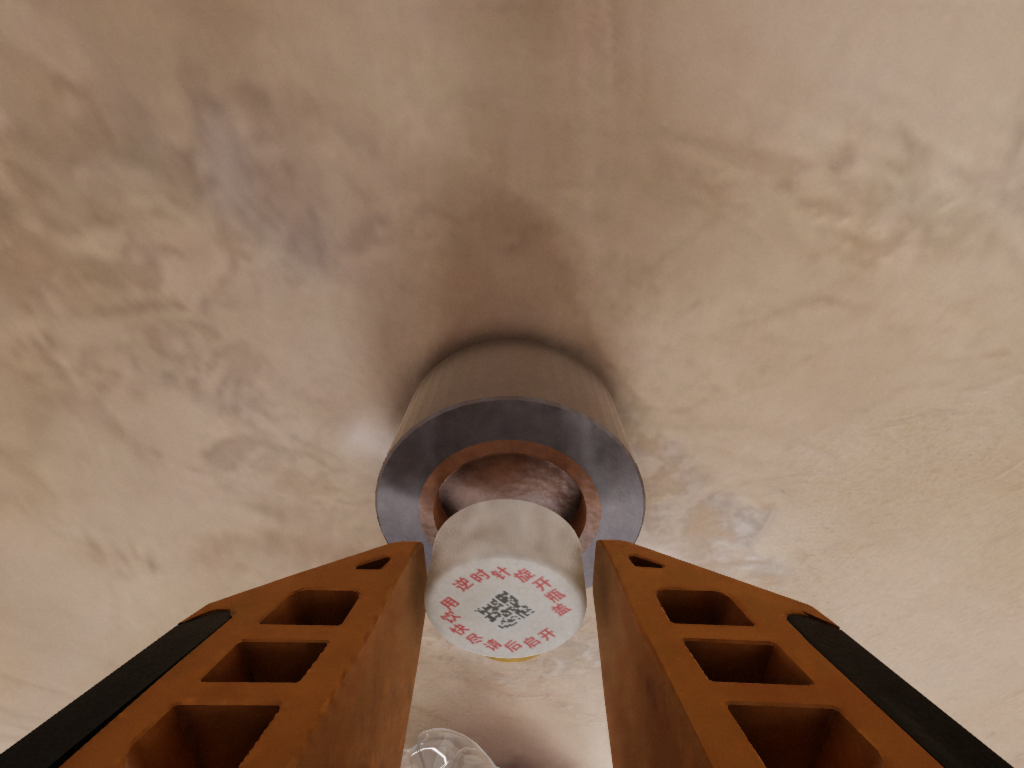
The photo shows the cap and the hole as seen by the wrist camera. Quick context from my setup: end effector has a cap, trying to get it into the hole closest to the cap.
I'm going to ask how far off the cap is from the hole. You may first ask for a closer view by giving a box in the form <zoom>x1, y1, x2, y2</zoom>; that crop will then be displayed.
<zoom>360, 340, 650, 630</zoom>
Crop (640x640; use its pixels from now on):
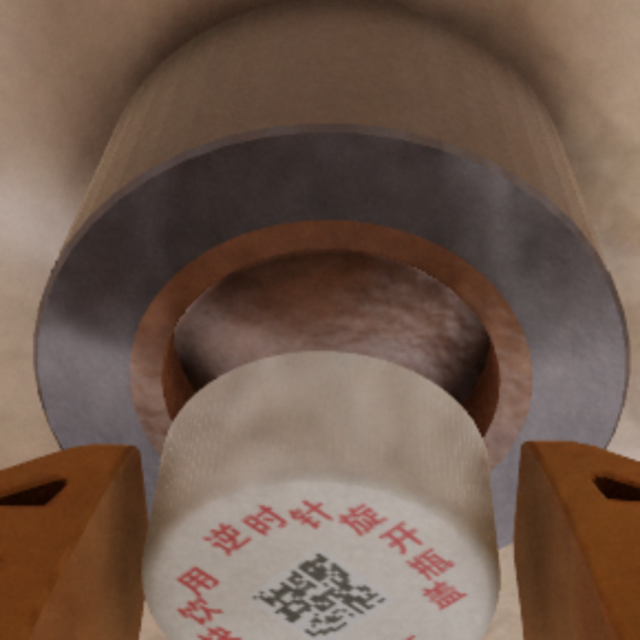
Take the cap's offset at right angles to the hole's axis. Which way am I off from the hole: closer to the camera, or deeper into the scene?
Deeper into the scene.
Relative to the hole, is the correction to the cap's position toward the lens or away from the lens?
Toward the lens
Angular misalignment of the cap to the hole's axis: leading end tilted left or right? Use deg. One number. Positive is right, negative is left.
0
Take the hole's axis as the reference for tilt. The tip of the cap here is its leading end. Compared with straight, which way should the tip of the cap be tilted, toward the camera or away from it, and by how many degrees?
Away from the camera, 2°
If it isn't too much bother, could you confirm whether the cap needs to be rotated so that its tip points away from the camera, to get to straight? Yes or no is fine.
Yes
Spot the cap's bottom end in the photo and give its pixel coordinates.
(325, 474)
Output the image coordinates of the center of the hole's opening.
(330, 389)
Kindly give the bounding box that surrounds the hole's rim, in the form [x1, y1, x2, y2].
[161, 249, 499, 509]
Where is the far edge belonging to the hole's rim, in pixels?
(326, 510)
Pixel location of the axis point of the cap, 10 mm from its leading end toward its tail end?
(321, 568)
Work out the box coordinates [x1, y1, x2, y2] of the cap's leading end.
[162, 350, 487, 582]
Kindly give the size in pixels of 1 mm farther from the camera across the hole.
7.6
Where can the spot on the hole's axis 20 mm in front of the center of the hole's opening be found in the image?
(325, 556)
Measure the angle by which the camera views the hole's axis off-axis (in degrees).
42 degrees
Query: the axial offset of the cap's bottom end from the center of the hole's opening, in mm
9.7 mm
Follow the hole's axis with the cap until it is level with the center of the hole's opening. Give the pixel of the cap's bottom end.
(327, 400)
